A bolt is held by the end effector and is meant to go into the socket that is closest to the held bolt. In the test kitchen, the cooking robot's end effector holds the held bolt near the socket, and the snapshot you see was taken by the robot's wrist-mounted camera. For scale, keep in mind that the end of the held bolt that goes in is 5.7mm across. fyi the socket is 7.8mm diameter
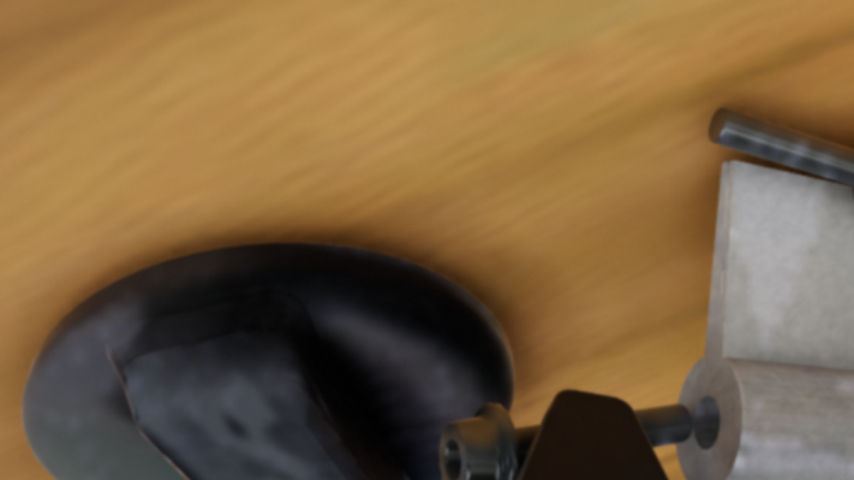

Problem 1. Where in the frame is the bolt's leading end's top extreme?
(681, 402)
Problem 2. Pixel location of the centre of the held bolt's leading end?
(682, 422)
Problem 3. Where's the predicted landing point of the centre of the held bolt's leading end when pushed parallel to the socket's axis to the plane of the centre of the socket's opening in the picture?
(694, 423)
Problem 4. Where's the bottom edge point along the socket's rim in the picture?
(705, 450)
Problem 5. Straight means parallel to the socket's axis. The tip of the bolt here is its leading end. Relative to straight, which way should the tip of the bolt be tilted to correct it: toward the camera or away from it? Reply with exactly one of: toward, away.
toward
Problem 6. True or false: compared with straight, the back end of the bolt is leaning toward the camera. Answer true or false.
true
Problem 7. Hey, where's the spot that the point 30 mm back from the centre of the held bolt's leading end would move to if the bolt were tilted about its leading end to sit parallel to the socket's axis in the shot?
(491, 411)
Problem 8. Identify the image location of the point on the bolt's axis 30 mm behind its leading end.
(499, 452)
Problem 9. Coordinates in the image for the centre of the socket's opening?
(706, 422)
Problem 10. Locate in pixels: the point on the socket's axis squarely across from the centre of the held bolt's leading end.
(694, 421)
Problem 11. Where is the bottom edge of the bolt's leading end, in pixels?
(683, 441)
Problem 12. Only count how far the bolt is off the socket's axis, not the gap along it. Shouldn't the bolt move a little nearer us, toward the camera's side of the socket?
Yes
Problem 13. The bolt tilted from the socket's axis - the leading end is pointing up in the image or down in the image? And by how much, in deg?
Up, 10°
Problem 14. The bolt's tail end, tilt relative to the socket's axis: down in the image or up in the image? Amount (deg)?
Down, 10°
